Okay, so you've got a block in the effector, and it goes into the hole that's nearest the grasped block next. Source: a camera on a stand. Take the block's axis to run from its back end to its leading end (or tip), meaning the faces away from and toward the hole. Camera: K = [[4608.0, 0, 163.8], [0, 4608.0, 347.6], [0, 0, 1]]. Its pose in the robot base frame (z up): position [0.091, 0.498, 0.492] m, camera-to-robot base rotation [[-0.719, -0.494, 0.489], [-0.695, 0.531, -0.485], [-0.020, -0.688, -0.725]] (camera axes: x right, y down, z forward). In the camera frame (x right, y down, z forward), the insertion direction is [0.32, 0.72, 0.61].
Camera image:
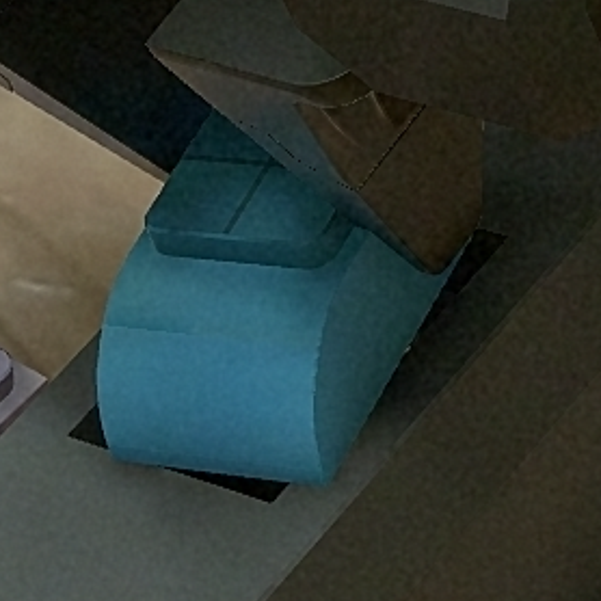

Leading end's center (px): (297, 341)
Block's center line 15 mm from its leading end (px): (262, 257)
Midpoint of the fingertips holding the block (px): (328, 219)
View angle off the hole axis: 51.7 deg
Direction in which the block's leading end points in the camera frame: [0.31, 0.71, 0.63]
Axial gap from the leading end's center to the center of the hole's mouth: 1.0 mm
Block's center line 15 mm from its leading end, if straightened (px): (261, 255)
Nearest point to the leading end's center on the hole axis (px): (285, 330)
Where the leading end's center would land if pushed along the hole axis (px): (300, 347)
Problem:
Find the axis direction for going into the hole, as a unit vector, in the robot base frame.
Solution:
[-0.29, -0.14, -0.95]
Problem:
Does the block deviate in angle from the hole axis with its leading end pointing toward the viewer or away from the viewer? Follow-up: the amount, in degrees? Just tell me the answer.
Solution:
1.2 deg away
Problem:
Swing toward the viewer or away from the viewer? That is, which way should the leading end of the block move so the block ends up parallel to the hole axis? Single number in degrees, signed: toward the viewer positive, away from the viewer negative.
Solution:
+1.2
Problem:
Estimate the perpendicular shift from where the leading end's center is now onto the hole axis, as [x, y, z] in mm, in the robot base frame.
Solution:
[3.1, -1.0, -0.8]
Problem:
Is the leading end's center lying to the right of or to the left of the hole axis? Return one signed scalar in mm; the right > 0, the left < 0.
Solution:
+0.9
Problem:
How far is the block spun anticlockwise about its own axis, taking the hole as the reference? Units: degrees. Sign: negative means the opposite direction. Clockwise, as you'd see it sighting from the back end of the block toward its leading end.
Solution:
+12.1
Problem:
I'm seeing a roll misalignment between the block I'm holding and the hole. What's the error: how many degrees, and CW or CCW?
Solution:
12.1° CCW
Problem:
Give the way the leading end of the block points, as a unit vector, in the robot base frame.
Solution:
[-0.27, -0.14, -0.95]
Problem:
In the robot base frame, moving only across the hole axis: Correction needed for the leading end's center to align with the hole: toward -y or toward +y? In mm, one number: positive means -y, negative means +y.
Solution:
+1.0
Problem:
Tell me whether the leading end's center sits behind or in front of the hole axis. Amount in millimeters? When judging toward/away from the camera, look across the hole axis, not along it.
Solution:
3.2 mm in front
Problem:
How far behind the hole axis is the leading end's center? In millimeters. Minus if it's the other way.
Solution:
-3.2
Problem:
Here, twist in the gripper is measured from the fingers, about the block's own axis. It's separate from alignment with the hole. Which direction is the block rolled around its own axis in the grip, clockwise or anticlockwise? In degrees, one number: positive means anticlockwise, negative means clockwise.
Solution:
+12.4
